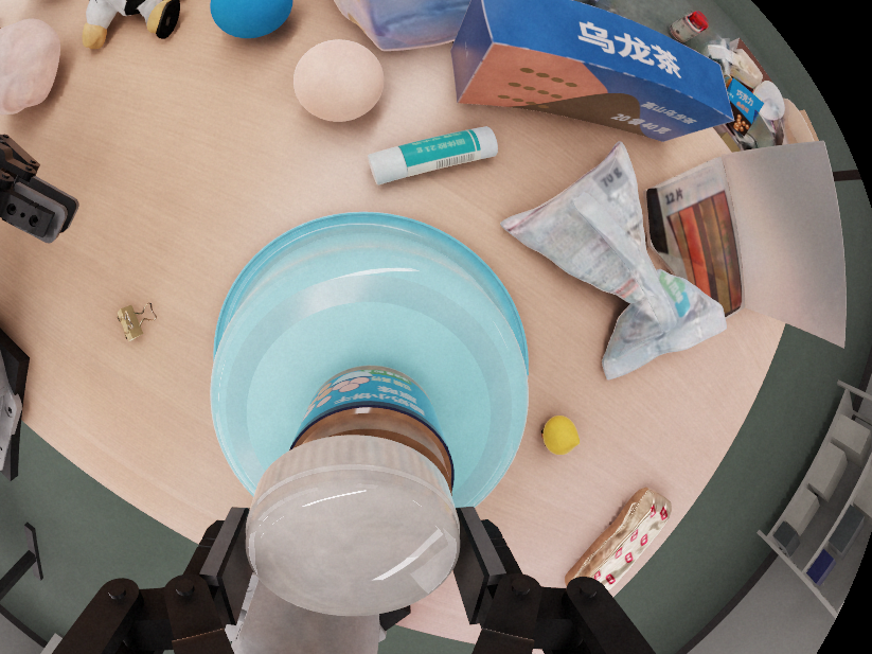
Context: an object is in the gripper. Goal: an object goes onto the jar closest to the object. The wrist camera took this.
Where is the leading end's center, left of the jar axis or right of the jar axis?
Left

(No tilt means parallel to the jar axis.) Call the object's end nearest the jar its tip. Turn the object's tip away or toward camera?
away

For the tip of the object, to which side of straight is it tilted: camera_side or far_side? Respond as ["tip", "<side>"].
["tip", "camera_side"]

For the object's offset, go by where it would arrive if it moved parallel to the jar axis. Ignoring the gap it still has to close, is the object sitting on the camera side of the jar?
No

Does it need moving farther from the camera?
No.

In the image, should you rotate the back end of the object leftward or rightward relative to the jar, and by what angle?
Leftward, 4°

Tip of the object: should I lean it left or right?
Right.

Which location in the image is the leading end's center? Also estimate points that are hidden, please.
(352, 515)

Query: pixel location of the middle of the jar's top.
(368, 503)

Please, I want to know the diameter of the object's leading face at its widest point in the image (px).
196

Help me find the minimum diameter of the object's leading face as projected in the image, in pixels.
137

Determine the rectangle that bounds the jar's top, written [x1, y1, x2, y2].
[285, 428, 451, 561]

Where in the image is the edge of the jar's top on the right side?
(451, 506)

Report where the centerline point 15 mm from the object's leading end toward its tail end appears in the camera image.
(352, 547)

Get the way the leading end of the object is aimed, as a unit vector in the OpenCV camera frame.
[0.00, -0.40, 0.92]

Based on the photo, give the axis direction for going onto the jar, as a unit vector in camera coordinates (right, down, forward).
[0.06, -0.29, 0.95]

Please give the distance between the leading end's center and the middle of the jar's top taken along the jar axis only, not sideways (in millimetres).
6.5

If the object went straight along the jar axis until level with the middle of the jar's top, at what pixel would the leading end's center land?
(353, 504)
